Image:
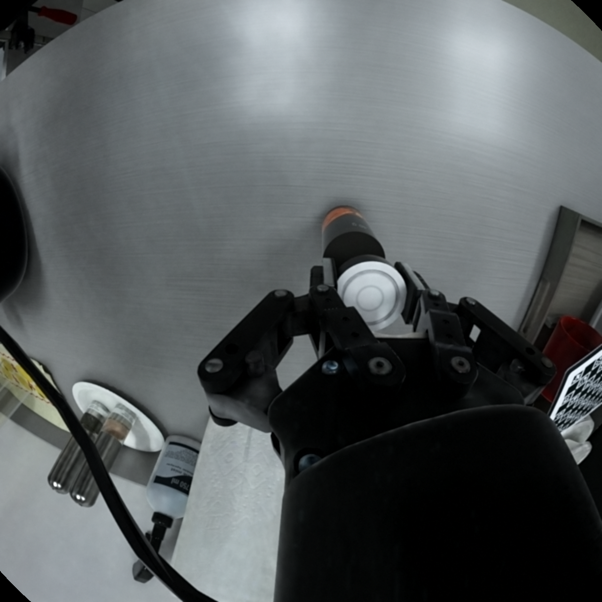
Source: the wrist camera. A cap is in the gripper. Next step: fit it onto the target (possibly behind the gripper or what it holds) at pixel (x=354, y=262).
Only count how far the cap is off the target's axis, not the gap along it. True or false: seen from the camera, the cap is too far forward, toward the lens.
False
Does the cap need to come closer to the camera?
Yes.
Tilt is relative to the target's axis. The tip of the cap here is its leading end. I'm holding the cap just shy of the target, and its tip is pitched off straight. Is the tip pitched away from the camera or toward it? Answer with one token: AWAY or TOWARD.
AWAY
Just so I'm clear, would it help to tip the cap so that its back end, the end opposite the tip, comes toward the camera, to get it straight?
No
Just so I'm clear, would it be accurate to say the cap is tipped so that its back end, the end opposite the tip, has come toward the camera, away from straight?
Yes
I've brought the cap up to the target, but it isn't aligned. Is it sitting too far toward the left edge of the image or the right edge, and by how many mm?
The right edge, 3 mm
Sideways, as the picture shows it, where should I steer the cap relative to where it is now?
Further left
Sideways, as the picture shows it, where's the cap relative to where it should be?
Too far right
